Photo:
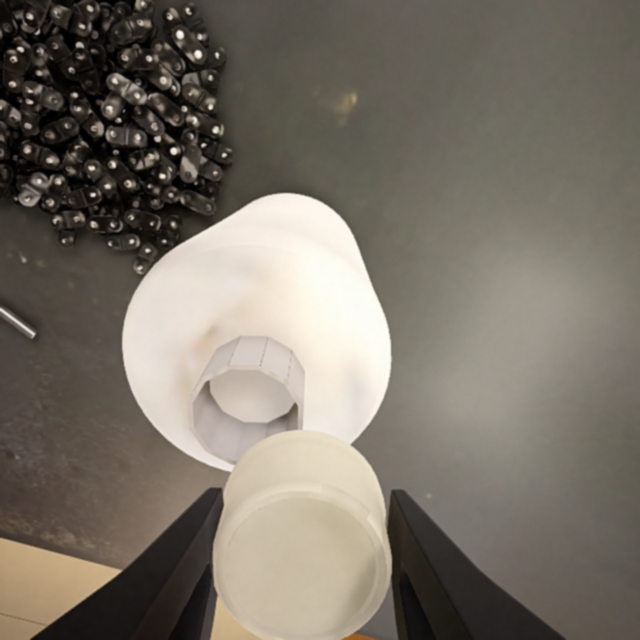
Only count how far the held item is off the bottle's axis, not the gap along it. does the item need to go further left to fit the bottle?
yes
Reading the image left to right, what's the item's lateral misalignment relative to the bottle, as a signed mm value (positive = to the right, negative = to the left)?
+18 mm
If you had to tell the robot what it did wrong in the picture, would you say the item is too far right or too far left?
I'd say it's too far right.
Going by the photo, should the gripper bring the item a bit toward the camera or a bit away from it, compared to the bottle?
A bit toward the camera, 13 mm.
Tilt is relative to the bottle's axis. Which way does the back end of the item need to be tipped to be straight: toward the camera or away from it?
The back end needs to be tipped away from the camera.
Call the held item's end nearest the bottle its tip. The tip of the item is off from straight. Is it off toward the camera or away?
away
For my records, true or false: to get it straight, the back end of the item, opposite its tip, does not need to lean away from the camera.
False
